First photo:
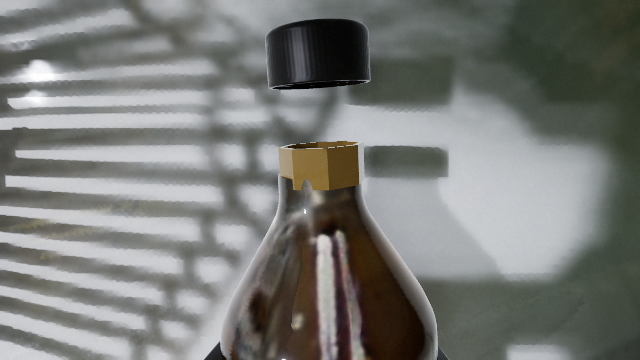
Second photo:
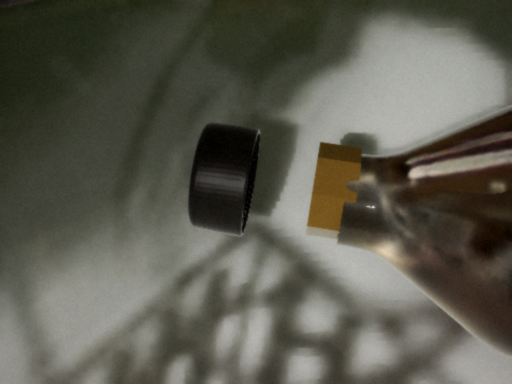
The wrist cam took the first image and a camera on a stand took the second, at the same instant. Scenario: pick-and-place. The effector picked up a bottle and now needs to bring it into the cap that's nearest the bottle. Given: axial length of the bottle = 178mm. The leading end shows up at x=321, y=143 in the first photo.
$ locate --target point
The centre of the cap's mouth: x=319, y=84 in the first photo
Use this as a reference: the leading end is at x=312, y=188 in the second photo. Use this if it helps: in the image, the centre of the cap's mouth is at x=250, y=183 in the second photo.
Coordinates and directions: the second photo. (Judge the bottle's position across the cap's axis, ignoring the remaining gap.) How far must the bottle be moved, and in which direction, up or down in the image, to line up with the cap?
1 mm down
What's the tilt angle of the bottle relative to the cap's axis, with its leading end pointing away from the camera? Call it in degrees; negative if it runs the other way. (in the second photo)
2
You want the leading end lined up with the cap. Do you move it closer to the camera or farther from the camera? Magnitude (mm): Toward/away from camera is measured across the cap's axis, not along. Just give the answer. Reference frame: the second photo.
3 mm farther
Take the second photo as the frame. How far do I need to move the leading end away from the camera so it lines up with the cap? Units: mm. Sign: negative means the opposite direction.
3
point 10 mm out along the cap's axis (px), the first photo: x=321, y=118
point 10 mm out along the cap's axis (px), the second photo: x=284, y=188
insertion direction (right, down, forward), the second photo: [-0.98, -0.16, 0.08]
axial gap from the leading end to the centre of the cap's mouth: 18 mm
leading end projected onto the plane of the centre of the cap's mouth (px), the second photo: x=250, y=178
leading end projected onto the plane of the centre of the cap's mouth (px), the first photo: x=317, y=83
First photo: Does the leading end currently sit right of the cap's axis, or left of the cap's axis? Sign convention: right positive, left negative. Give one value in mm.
-1
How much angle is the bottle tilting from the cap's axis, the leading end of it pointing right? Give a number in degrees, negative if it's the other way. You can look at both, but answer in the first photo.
0
